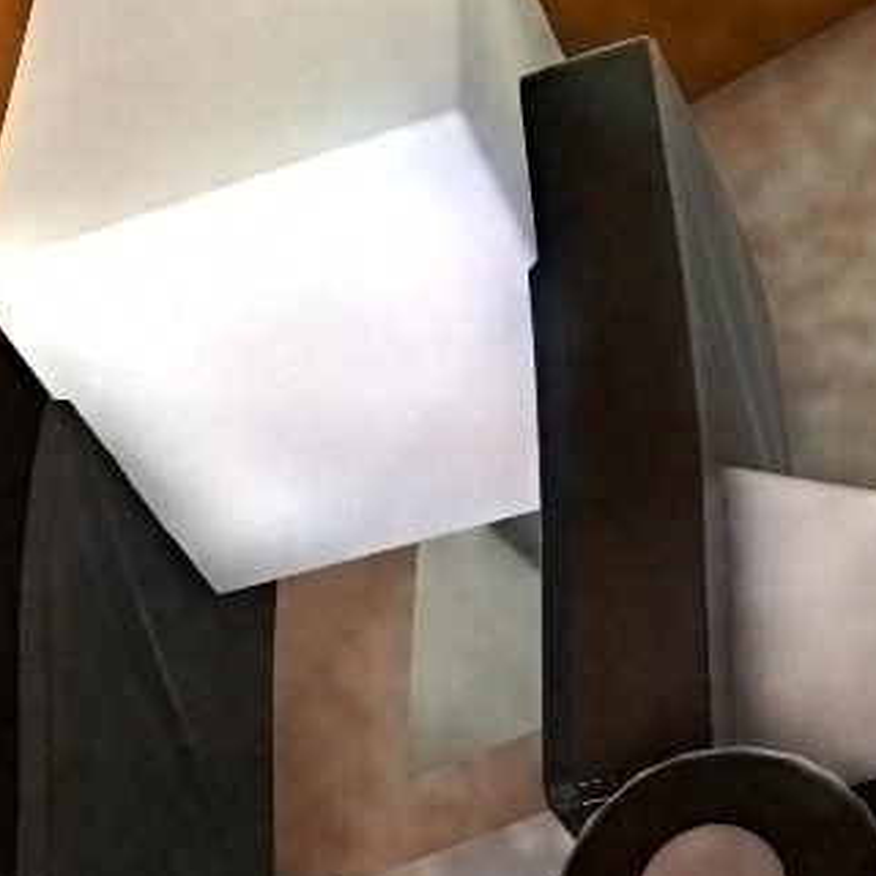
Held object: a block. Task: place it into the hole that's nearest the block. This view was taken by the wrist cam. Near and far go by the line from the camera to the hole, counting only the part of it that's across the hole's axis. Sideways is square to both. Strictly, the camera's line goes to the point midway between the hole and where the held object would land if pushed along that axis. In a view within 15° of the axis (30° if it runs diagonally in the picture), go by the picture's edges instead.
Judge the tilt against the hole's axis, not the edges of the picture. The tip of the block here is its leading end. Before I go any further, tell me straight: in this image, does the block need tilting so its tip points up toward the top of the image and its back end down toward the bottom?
Yes
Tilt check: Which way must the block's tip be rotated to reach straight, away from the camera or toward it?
The tip must be rotated 8.8° toward the camera.
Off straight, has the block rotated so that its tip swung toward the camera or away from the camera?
Away from the camera
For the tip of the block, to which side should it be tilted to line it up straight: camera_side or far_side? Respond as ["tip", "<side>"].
["tip", "camera_side"]
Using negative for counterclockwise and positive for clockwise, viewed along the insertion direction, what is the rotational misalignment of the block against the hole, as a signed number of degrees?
-1.7°
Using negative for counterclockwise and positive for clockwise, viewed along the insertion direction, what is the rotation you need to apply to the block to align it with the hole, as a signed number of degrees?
+1.7°
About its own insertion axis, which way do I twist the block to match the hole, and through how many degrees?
Clockwise, through 1.7 degrees.
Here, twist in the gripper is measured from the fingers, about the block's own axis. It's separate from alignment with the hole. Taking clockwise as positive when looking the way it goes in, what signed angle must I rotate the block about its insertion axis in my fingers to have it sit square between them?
2.4°
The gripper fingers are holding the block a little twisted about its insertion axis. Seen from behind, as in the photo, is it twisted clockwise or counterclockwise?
Counterclockwise
